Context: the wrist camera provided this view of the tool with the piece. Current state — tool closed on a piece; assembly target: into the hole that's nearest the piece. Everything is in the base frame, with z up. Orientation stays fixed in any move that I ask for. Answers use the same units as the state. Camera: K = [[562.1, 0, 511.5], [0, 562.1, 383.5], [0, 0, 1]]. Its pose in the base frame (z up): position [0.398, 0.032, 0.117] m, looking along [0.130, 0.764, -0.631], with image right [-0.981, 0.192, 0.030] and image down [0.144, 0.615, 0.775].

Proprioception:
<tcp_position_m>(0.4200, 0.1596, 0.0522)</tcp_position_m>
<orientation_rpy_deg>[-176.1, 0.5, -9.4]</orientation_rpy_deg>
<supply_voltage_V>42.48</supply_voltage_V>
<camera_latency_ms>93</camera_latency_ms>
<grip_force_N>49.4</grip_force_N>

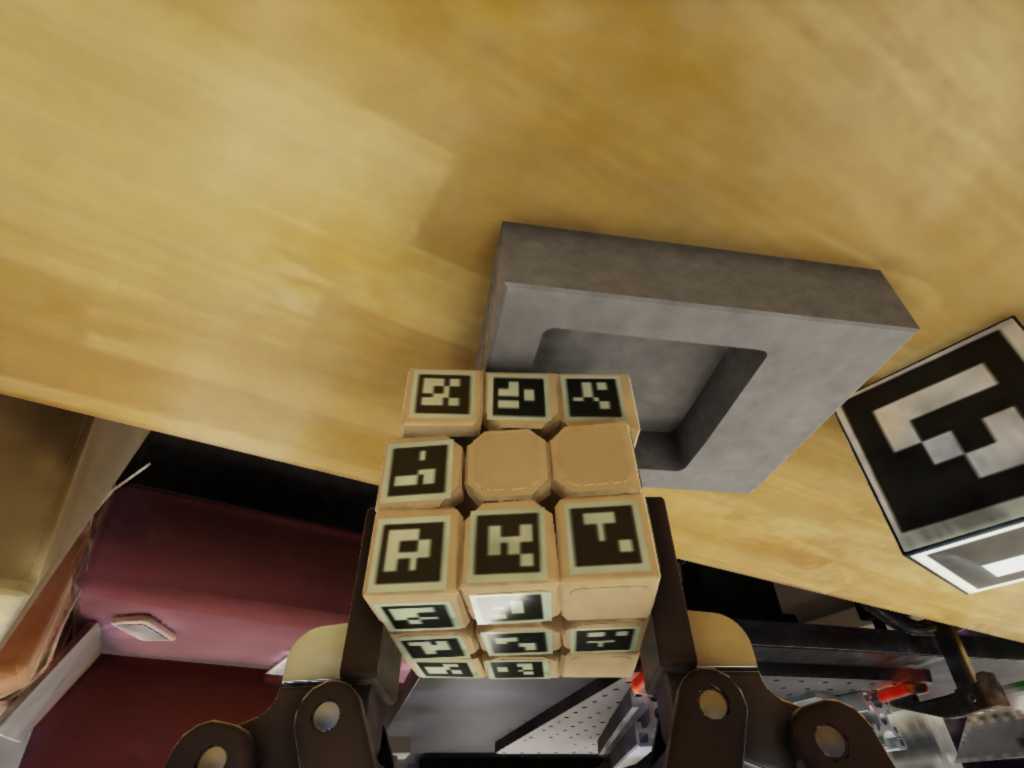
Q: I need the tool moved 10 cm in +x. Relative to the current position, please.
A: (0.1000, 0.0000, 0.0000)
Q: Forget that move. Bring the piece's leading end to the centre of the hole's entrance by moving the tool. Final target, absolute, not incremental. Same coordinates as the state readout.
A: (0.3886, 0.1609, 0.0476)
